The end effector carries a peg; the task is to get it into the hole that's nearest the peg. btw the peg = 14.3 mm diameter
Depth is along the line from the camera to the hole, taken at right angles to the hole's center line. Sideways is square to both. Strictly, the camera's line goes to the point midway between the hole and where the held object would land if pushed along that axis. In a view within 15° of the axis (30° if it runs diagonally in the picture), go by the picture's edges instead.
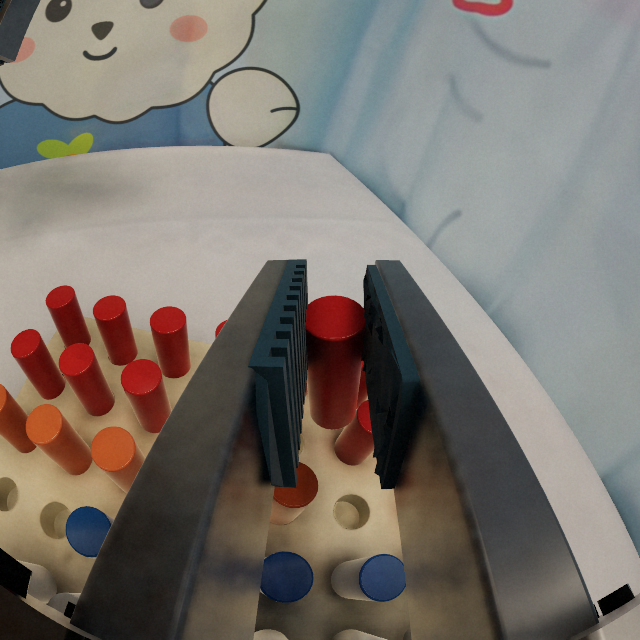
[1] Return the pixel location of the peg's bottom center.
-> (332, 410)
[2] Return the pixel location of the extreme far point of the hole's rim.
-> (293, 427)
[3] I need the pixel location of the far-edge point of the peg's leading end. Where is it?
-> (339, 391)
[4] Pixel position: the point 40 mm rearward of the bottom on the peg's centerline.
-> (334, 316)
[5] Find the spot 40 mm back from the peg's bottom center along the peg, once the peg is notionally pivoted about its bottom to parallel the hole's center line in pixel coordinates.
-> (379, 320)
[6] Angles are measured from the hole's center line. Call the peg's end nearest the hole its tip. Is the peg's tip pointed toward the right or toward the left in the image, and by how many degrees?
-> Toward the right, 14°
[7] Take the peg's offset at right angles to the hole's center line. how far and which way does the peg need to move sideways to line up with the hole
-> 10 mm left
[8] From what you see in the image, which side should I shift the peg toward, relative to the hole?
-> The left
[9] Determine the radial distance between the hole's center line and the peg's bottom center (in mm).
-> 10 mm
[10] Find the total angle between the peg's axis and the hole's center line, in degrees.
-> 14 deg
